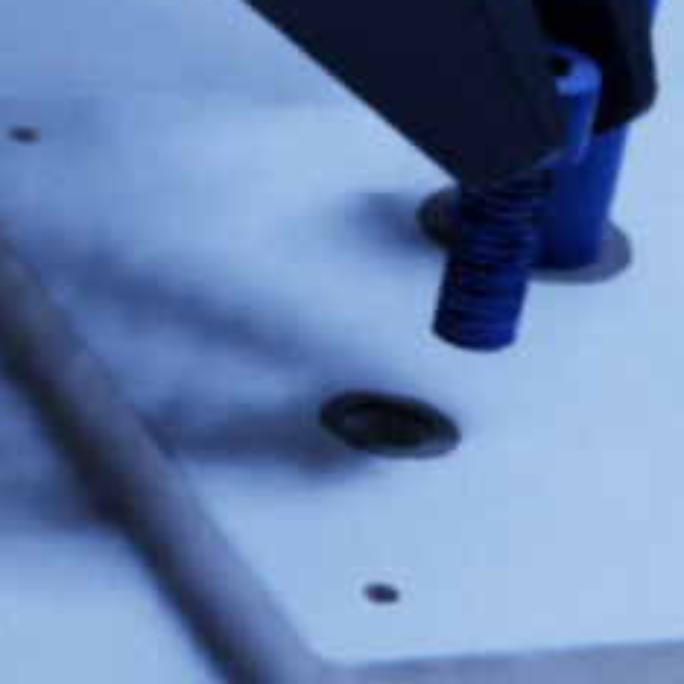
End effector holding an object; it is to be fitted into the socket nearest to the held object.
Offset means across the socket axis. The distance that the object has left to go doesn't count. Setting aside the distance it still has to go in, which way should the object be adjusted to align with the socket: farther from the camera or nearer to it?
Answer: Nearer

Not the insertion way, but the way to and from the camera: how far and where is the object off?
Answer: 4.8 mm too far from the camera

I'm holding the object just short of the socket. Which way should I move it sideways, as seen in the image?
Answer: Left.

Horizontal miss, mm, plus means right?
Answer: 5.8 mm
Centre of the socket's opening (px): (390,424)
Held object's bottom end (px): (472,334)
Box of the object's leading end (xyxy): [430, 313, 515, 354]
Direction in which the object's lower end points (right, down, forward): [-0.23, 0.89, 0.39]
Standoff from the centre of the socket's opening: 8.6 mm
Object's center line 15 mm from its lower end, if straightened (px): (504,191)
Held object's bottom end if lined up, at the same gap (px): (407,343)
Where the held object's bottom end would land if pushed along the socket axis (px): (455,414)
